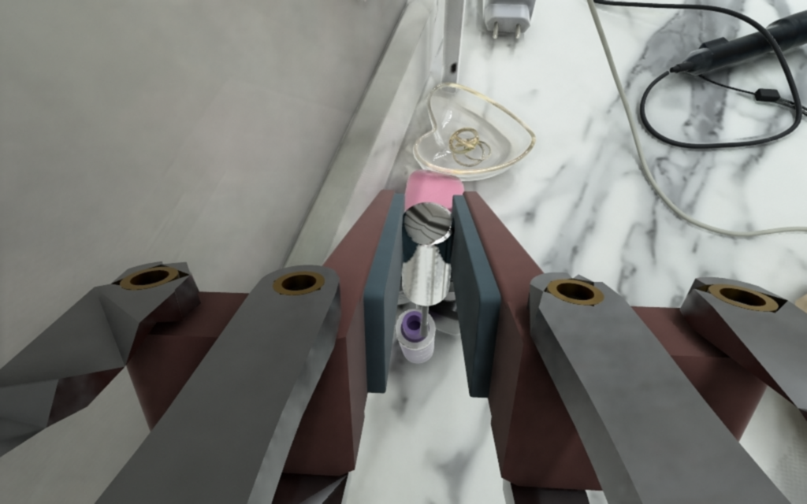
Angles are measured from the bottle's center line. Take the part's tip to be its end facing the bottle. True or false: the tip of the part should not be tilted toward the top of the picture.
False
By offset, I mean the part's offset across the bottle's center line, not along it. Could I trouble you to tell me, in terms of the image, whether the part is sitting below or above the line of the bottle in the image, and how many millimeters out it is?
Below, 5 mm
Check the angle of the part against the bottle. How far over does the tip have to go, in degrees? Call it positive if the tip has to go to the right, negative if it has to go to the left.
+2°
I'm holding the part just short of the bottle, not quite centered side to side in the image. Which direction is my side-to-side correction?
Leftward.
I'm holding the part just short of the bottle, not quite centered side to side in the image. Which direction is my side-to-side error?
Rightward.
